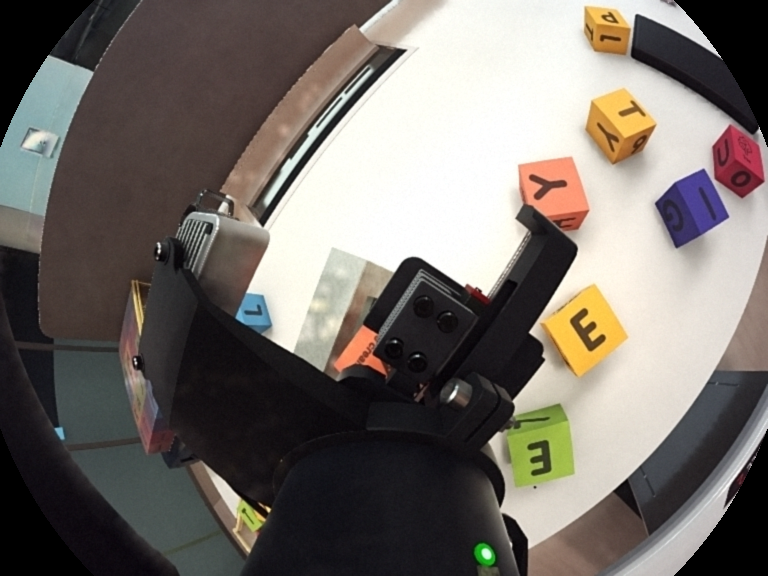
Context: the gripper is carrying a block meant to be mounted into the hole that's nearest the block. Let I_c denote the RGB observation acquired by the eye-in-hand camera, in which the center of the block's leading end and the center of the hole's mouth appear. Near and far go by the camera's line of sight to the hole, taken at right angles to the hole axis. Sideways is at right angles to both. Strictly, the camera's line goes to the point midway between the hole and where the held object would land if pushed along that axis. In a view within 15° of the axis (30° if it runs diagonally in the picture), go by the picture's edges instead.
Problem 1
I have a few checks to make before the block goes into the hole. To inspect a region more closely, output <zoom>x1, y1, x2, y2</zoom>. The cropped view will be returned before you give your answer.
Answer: <zoom>270, 250, 450, 430</zoom>
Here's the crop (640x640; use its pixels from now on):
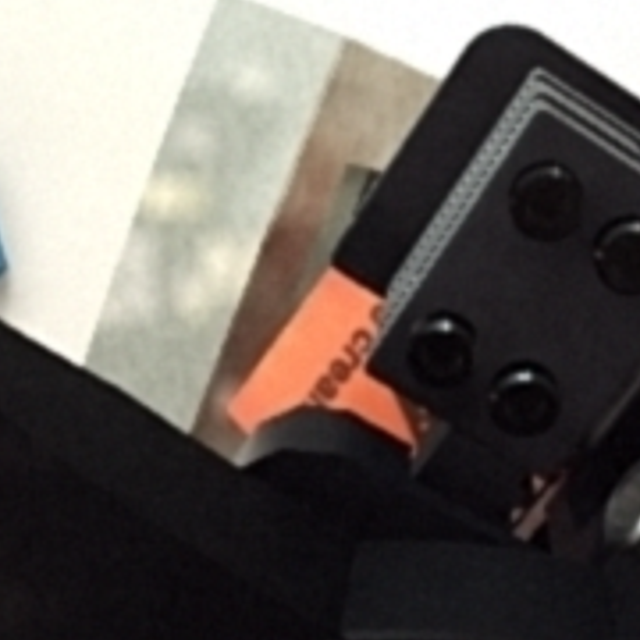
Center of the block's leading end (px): (381, 310)
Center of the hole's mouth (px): (361, 288)
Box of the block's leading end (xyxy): [224, 172, 512, 412]
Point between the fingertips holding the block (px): (454, 369)
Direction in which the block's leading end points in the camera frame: [-0.67, -0.54, 0.51]
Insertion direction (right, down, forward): [-0.82, -0.35, 0.46]
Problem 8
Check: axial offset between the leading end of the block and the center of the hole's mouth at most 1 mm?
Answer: No
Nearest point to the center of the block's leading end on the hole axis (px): (424, 320)
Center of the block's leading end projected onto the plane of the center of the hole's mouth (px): (314, 274)
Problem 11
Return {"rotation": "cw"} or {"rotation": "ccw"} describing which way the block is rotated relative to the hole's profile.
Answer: {"rotation": "cw"}
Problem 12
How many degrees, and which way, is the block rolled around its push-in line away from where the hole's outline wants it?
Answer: 5° clockwise.
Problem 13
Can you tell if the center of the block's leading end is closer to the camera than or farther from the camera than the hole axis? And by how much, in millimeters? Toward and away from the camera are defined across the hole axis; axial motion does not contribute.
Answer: 21.1 mm closer
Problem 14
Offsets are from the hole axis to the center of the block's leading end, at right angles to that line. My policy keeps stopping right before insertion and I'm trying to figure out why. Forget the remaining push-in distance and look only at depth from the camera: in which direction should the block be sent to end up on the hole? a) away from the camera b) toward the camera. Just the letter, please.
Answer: a
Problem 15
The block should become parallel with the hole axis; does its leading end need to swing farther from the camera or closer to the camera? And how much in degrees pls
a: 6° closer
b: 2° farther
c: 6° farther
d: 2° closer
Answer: d
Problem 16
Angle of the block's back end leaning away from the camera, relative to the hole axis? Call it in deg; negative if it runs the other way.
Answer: -2
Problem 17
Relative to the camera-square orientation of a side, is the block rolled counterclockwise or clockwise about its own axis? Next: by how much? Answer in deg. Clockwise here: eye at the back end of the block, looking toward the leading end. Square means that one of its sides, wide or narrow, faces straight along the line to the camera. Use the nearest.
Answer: 15° counterclockwise
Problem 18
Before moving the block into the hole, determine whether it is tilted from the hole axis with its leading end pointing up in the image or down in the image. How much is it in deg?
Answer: 14° up
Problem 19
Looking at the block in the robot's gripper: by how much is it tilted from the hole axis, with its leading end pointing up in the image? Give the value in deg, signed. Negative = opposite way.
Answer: 14
